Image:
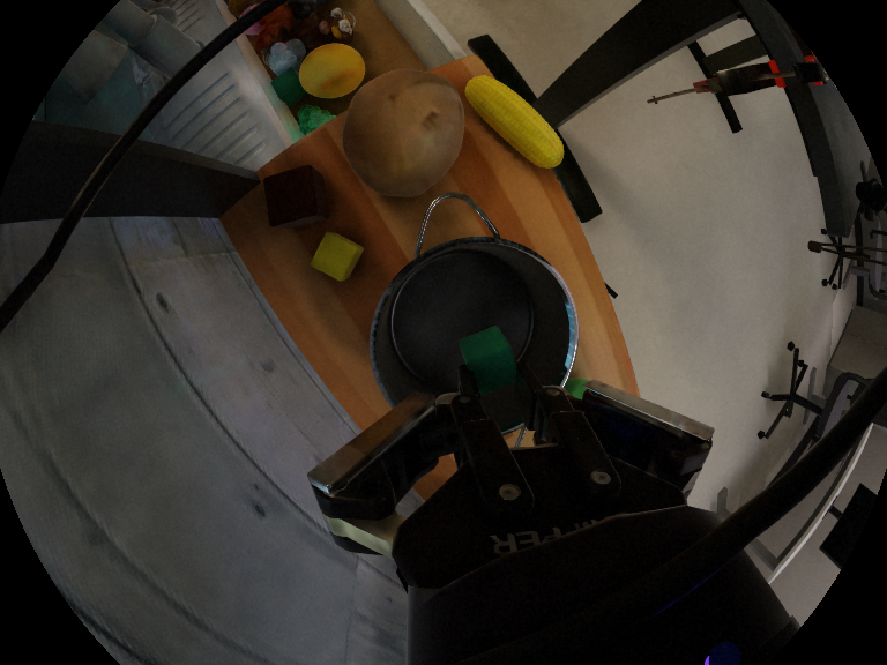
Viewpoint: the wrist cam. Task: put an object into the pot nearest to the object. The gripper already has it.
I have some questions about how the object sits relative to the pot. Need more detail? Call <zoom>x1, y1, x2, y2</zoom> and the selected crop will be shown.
<zoom>260, 140, 670, 550</zoom>
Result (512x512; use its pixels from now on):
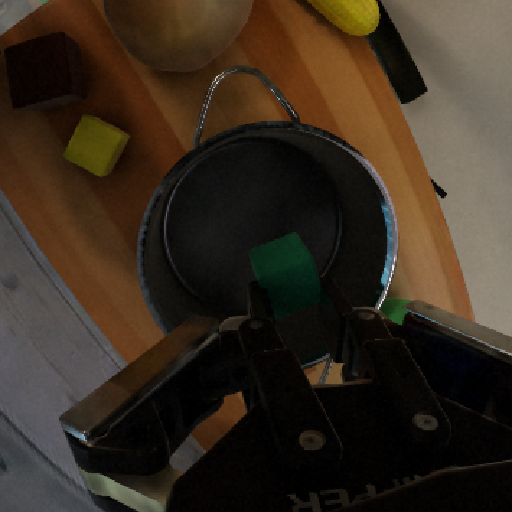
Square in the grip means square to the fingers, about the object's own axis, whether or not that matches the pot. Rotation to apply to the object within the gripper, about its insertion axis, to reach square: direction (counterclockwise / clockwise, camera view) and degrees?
clockwise, 19°
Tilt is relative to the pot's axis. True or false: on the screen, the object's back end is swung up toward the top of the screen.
False
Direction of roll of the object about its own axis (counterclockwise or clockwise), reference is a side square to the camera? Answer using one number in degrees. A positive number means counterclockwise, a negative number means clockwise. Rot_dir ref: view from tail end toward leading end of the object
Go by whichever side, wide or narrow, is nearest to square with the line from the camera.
-5
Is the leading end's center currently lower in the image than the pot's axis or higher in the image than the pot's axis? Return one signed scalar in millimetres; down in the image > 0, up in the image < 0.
-0.9
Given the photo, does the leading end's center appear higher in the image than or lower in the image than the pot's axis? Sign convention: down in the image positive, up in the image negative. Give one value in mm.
-0.9
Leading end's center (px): (279, 261)
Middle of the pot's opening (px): (276, 262)
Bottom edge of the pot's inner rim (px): (271, 372)
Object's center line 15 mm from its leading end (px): (286, 277)
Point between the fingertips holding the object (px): (289, 295)
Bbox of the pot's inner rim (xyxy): [144, 129, 392, 372]
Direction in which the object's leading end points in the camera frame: [-0.11, -0.40, 0.91]
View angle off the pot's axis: 23 degrees
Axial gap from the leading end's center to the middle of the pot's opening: 1.9 mm
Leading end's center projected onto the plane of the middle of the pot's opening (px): (278, 260)
